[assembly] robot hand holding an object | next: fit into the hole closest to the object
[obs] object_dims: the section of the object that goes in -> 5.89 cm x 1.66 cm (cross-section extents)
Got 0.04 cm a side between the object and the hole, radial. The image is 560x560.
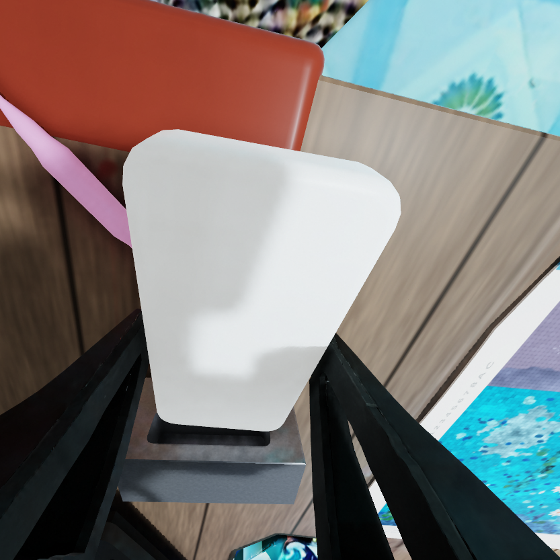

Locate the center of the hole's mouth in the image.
(210, 427)
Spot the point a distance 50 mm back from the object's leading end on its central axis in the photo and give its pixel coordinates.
(234, 353)
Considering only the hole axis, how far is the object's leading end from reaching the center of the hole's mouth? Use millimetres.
8 mm
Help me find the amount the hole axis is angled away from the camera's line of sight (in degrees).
33.5 degrees
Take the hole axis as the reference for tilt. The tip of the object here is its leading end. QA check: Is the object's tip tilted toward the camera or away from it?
The tip is tilted 12.9° away from the camera.
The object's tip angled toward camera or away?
away
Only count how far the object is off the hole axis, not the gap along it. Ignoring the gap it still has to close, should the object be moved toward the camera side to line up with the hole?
Yes
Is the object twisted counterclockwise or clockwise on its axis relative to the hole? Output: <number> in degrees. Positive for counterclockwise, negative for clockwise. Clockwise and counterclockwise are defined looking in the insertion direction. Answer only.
-0.3
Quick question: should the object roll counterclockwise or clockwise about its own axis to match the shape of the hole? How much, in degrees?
counterclockwise, 0.3 degrees
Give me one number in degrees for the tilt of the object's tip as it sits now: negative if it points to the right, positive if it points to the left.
+4.4°
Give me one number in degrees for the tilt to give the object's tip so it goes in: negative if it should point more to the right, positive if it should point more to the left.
-4.4°
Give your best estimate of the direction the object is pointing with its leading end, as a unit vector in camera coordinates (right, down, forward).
[-0.15, 0.75, 0.64]
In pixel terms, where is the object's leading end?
(221, 412)
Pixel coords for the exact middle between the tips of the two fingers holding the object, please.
(236, 332)
